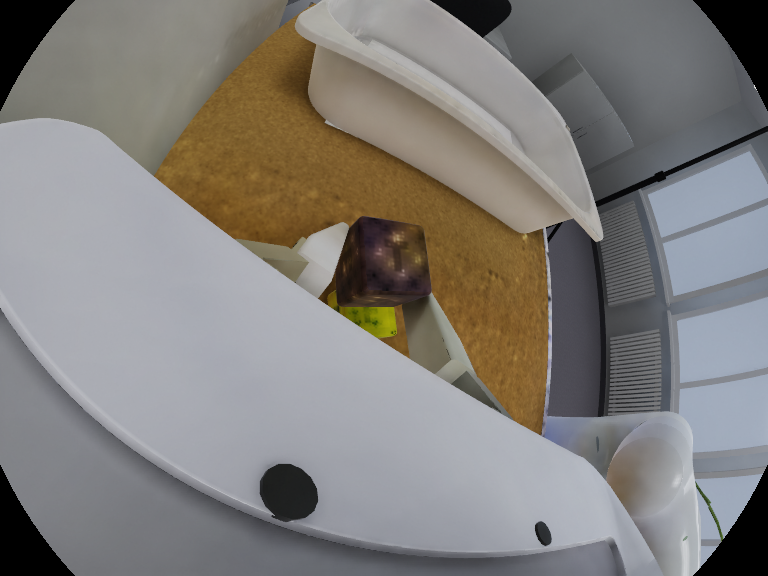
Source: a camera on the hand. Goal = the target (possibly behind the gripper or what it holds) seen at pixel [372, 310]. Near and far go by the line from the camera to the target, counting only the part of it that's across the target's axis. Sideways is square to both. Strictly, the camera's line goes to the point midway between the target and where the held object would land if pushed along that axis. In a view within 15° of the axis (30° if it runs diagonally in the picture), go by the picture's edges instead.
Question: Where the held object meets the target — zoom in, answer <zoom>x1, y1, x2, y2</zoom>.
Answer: <zoom>270, 200, 430, 360</zoom>
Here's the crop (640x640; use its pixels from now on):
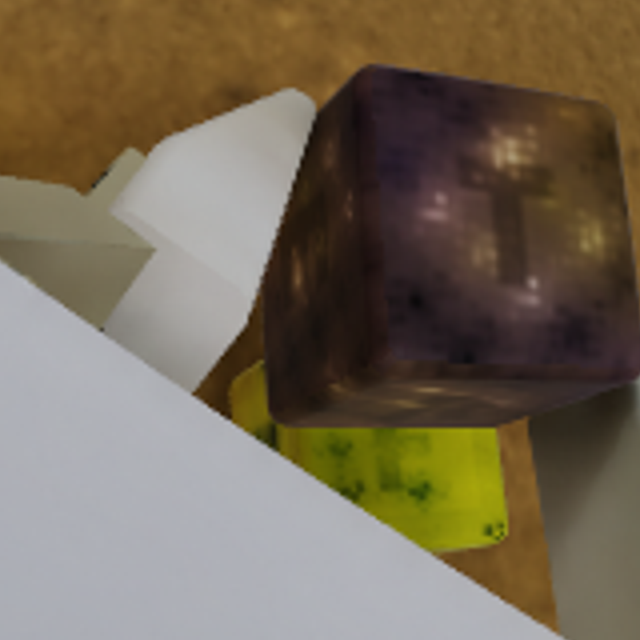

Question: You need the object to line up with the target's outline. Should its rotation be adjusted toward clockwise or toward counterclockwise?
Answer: It should be adjusted toward counterclockwise.

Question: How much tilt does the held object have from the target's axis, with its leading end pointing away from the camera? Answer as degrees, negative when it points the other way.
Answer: 0

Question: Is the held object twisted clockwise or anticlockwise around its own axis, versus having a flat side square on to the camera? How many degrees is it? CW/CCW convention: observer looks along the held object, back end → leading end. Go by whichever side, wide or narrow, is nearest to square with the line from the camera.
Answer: clockwise, 31°

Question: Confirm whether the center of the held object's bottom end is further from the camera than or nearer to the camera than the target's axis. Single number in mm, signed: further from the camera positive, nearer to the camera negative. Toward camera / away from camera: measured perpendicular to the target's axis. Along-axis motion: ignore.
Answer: -8.7

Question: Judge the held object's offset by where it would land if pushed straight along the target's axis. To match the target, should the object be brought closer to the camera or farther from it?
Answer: Farther

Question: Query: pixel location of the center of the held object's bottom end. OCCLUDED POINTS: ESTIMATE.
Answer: (378,302)

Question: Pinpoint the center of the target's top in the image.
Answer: (408,440)

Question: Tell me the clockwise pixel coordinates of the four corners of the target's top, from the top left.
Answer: (297,335), (487,335), (512,537), (319,557)

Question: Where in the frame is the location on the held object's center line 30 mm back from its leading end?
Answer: (486,236)

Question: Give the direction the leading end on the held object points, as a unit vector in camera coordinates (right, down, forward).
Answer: [-0.48, 0.22, 0.85]

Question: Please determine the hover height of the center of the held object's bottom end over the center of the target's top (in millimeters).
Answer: 26.0 mm

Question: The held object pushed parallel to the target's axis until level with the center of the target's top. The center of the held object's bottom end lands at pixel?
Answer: (310,344)
